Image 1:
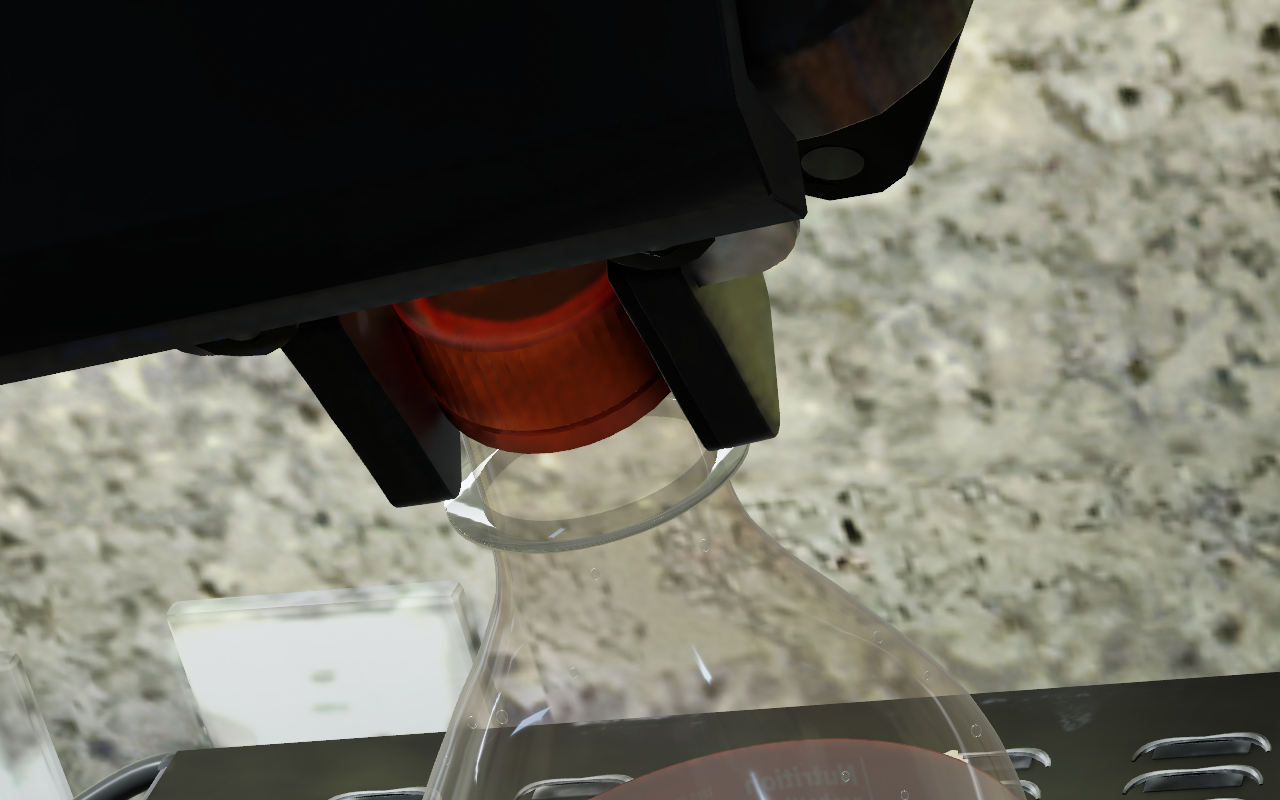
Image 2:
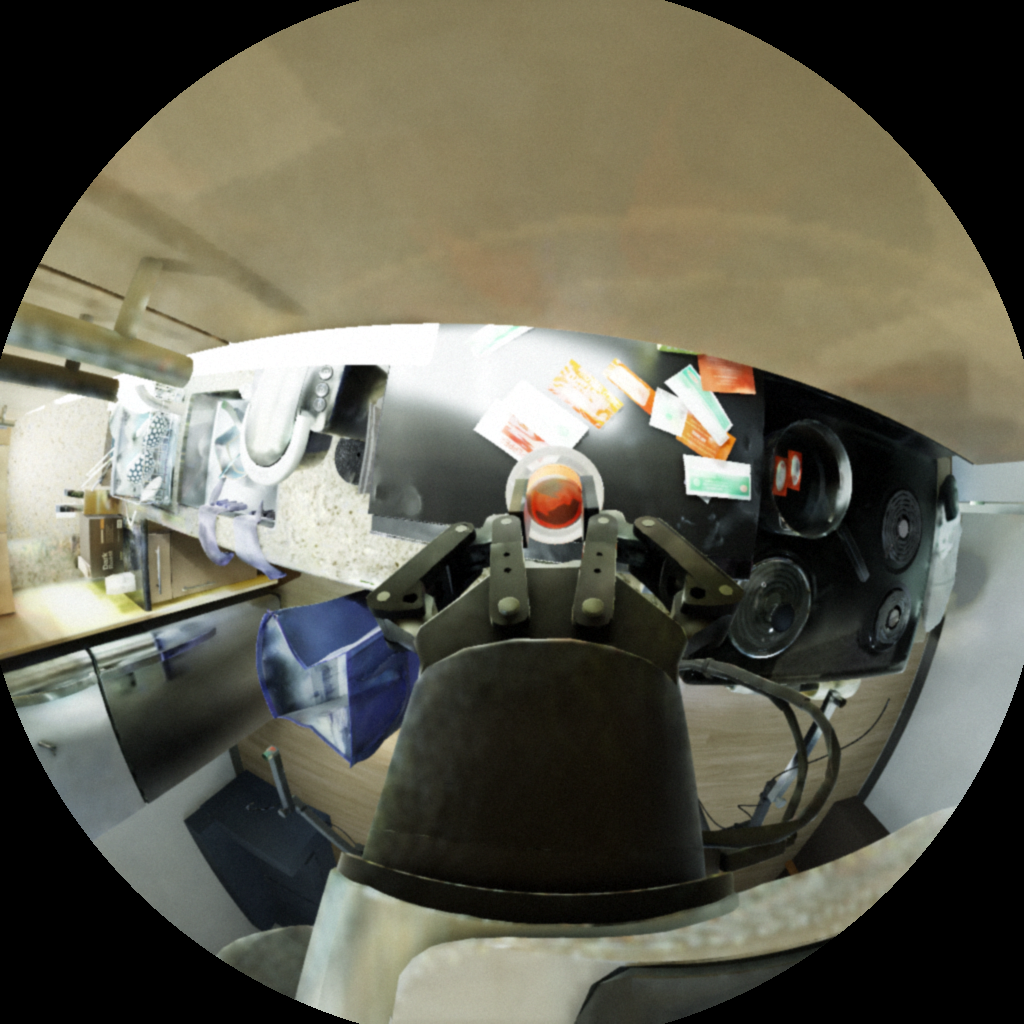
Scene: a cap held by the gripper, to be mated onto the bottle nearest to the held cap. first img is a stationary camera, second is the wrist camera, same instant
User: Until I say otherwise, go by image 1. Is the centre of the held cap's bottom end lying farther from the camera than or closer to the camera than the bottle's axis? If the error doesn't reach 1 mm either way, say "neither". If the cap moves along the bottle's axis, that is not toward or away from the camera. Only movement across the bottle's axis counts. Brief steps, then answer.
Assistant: Bottom at (565, 339), bottle at (593, 457)
Gap along the axis ≈ 13.6 mm
Pushed straight on, it lands at (599, 453)
Its miss has a component of 1.9 px farther from the camera
Scale that way ≈ 4.24 px/mm
Offset = 1.9 / 4.24 = 0.4 mm
So: neither

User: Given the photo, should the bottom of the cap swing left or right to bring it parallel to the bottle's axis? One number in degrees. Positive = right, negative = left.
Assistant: -6

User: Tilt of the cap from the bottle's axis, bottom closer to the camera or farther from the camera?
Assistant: farther
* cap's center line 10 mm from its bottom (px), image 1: (537, 278)
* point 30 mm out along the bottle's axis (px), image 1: (517, 202)
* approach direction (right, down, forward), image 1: [0.25, 0.86, 0.43]
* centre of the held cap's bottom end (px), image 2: (554, 490)
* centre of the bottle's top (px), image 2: (554, 492)
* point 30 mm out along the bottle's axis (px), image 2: (553, 490)
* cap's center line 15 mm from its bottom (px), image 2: (555, 501)
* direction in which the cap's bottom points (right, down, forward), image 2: [0.10, -0.41, 0.91]
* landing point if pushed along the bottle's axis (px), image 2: (555, 491)

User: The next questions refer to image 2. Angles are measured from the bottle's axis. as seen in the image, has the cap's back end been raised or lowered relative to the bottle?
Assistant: it's been lowered.

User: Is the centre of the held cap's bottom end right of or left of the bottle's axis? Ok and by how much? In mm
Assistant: right, 0.5 mm
